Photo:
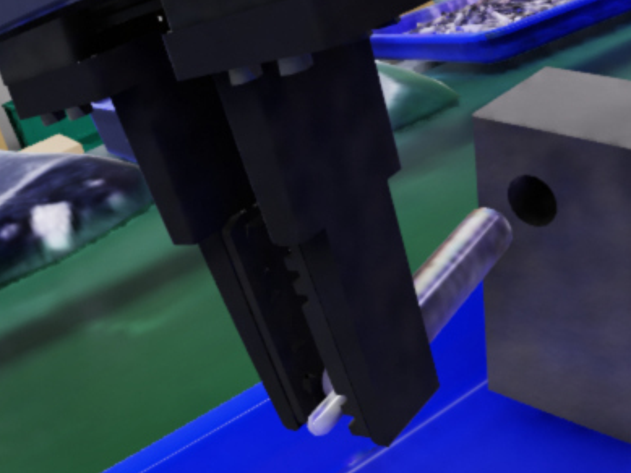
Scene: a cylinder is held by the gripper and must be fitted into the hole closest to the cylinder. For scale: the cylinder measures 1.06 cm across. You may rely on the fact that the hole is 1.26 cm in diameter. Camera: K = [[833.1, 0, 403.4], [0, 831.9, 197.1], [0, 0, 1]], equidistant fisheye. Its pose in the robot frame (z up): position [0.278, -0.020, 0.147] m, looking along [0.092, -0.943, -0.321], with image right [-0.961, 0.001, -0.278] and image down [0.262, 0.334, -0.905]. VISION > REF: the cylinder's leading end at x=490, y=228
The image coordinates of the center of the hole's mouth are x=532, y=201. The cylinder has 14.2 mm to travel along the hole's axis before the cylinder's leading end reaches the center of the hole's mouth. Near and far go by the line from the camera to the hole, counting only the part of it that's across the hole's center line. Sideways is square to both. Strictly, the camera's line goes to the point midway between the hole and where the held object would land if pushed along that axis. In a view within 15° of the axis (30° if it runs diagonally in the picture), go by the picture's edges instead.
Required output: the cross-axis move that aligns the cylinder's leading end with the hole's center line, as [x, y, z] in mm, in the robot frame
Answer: [-1.6, 1.3, -0.2]
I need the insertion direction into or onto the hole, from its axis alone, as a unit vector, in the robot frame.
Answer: [-0.63, -0.78, 0.00]
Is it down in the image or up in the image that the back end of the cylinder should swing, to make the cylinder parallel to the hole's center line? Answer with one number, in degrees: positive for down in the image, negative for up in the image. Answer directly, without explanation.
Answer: -6
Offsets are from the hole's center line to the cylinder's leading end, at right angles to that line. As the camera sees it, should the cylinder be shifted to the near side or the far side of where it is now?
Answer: the near side
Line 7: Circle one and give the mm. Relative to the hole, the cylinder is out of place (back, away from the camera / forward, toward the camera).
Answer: Back, away from the camera, 1.6 mm
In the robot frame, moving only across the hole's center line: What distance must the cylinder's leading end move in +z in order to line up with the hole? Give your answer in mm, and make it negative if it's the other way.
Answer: -0.2
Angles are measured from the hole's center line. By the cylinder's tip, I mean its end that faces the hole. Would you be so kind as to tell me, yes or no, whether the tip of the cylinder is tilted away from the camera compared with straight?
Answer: Yes
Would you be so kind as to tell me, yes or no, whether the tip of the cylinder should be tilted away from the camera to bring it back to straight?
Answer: No
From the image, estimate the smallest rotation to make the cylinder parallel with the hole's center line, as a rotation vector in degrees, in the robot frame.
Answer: [2, -2, -7]
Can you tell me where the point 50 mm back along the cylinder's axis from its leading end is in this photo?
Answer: x=364, y=373
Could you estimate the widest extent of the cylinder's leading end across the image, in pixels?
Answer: 51 px
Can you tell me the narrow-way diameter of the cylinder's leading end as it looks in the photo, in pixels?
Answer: 39 px
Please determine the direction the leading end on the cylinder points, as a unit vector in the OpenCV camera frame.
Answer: [0.50, -0.46, 0.73]
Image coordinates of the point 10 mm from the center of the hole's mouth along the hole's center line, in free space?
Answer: x=508, y=221
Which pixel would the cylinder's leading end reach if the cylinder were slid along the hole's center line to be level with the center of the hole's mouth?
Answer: x=524, y=200
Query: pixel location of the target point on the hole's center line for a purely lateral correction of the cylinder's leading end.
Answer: x=498, y=230
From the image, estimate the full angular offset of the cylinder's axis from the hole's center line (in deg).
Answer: 8°
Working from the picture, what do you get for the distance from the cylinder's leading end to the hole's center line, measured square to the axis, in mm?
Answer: 2.1 mm
